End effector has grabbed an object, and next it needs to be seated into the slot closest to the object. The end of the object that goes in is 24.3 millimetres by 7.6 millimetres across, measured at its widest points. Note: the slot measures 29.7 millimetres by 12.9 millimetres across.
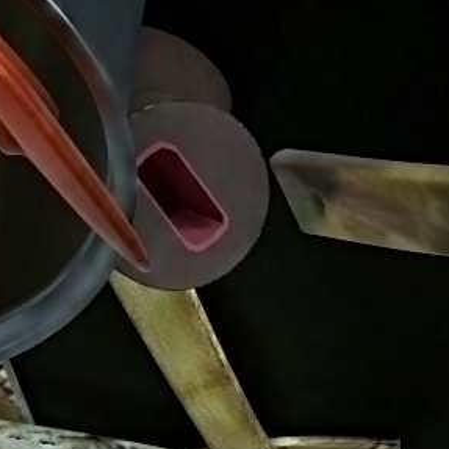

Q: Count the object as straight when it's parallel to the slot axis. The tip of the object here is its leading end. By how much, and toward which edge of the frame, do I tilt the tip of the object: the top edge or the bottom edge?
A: 5° toward the top edge
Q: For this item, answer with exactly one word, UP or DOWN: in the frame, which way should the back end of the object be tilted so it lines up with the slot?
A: DOWN
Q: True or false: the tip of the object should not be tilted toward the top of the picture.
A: False
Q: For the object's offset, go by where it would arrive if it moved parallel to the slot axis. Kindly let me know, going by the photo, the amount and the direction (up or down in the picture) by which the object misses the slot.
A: Up, 12 mm
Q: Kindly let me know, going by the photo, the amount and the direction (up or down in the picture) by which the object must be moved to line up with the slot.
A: Down, 12 mm
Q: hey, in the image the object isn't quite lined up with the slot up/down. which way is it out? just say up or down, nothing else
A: up
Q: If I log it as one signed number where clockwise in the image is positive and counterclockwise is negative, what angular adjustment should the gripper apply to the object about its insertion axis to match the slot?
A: -11°
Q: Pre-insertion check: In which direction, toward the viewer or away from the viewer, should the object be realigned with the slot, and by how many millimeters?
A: Toward the viewer, 21 mm
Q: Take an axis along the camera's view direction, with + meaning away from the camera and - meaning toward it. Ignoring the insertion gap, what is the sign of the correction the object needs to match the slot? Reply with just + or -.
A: -
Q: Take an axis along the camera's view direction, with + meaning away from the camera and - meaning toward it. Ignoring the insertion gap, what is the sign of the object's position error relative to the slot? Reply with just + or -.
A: +
